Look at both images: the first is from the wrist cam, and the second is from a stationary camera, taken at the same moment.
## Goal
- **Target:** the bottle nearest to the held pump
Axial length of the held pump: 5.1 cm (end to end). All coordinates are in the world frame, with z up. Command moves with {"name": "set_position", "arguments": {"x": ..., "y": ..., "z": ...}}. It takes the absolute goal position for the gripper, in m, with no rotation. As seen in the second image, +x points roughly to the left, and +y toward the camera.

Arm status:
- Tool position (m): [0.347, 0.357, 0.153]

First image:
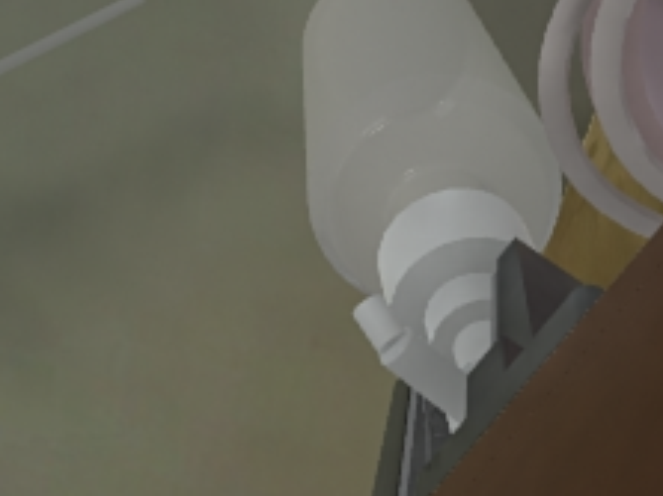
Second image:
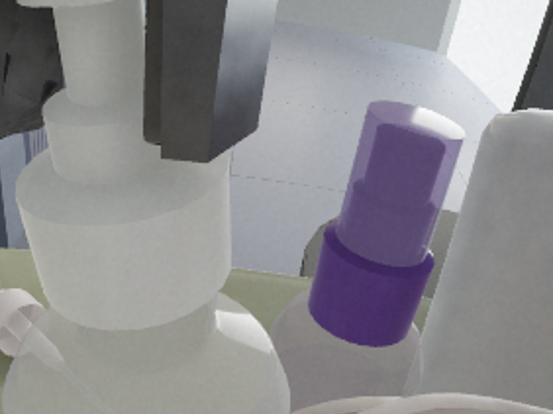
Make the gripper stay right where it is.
{"name": "set_position", "arguments": {"x": 0.347, "y": 0.357, "z": 0.153}}
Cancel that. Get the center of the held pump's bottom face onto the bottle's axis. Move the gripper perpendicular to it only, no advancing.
{"name": "set_position", "arguments": {"x": 0.345, "y": 0.356, "z": 0.153}}
